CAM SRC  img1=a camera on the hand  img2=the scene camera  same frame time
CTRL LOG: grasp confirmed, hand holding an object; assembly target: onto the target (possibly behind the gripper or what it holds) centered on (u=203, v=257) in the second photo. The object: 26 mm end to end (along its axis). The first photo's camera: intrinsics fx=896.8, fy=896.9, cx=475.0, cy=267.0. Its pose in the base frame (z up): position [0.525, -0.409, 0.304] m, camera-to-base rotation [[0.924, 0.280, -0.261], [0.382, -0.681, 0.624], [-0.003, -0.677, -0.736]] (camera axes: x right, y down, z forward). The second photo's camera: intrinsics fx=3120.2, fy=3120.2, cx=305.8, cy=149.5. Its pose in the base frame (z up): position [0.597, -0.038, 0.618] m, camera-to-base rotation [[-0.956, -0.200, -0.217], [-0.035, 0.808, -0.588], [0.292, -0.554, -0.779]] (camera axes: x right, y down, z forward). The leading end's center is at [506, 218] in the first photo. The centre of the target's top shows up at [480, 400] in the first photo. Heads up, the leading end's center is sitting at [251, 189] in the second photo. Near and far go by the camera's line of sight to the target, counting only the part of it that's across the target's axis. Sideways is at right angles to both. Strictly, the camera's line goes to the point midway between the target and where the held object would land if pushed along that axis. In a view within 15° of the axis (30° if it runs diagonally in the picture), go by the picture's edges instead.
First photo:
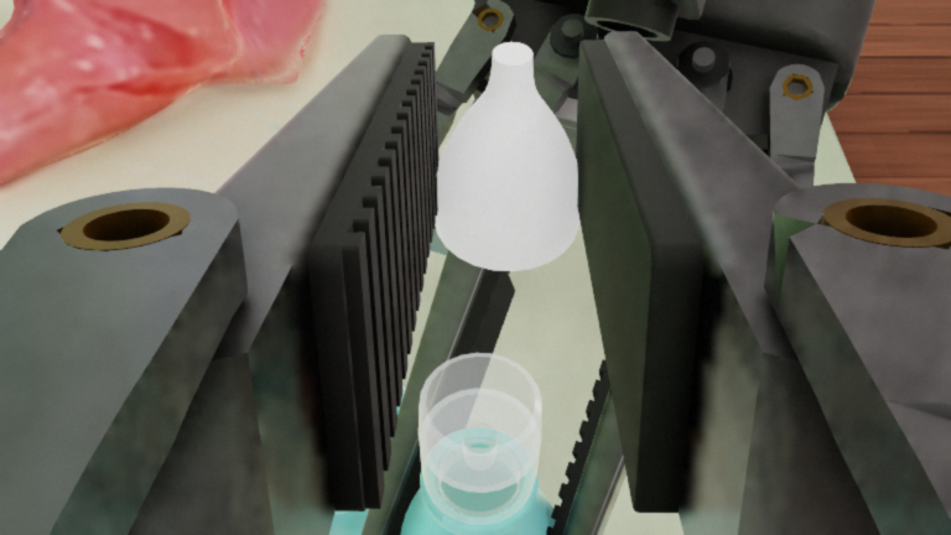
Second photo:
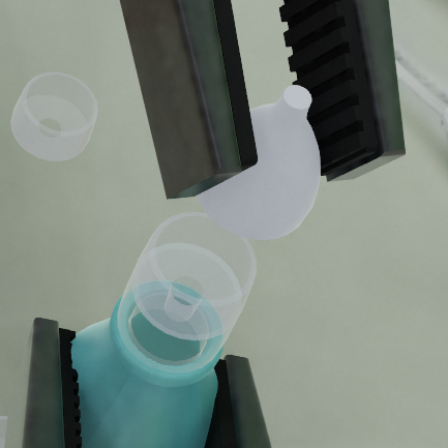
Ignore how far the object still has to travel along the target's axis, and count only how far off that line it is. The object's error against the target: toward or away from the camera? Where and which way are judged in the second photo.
Toward

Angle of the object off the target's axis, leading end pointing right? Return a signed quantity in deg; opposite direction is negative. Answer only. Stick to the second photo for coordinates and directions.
1

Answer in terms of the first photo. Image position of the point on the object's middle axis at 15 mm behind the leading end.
[510, 130]

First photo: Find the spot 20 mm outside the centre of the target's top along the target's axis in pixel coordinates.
[480, 319]

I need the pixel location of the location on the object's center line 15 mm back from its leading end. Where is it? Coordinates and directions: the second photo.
[277, 137]

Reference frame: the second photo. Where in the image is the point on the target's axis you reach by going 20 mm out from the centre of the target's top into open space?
[235, 194]

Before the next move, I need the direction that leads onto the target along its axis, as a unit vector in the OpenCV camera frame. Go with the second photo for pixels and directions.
[-0.29, 0.55, 0.78]

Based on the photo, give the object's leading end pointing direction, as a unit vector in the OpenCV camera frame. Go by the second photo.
[-0.28, 0.56, 0.78]

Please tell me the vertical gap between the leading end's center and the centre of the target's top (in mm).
32.8

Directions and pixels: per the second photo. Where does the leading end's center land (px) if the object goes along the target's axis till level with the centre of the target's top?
[197, 295]

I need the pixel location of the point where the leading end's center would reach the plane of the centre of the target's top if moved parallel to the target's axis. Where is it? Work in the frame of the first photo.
[501, 364]
